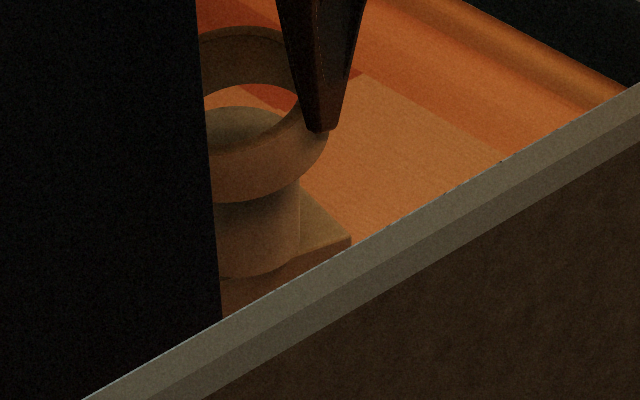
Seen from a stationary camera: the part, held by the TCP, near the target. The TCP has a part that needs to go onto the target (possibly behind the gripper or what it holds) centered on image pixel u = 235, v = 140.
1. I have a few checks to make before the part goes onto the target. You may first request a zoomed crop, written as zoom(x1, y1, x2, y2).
zoom(100, 0, 370, 270)
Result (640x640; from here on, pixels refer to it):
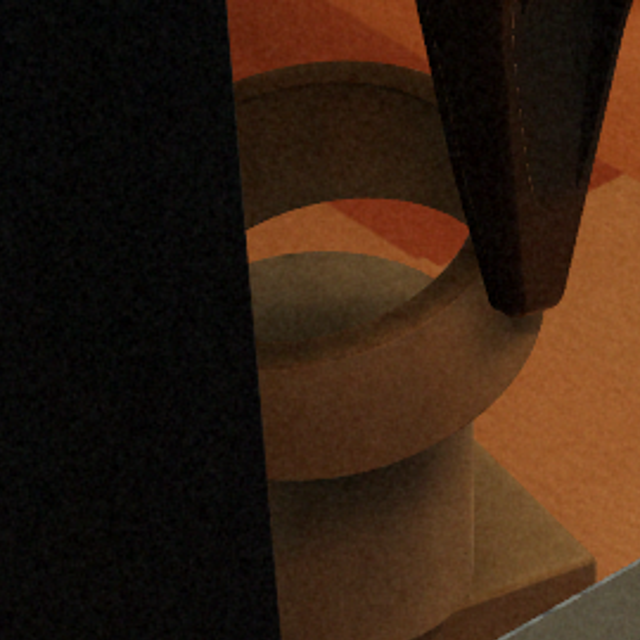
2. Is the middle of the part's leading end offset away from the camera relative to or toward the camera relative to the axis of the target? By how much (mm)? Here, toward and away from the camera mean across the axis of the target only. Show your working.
Bottom at (334, 323), target at (321, 331)
Gap along the axis ≈ 5.4 mm
Pushed straight on, it lands at (335, 371)
Its miss has a component of 40.2 px toward the camera
Scale that way ≈ 5.97 px/mm
Offset = 40.2 / 5.97 = 6.7 mm
Answer: 6.7 mm toward
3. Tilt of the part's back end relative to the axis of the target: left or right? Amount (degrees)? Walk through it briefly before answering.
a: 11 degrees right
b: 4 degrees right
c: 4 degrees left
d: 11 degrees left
Bottom at (334, 323)
10 mm back along its center line: (312, 248)
If it were straight, that would be at (332, 234)
The difference has a component of 20.1 px left
At about 10.85 px/mm, that's 20.1 / 10.85 = 1.9 mm
Its back end leans asin(1.9 / 10) = 11° that way, so its bottom points right
Answer: d
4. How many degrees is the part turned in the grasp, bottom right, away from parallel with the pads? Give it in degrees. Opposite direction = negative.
0
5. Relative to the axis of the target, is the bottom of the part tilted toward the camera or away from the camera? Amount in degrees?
11 degrees away
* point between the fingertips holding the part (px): (322, 289)
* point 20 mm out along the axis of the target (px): (317, 153)
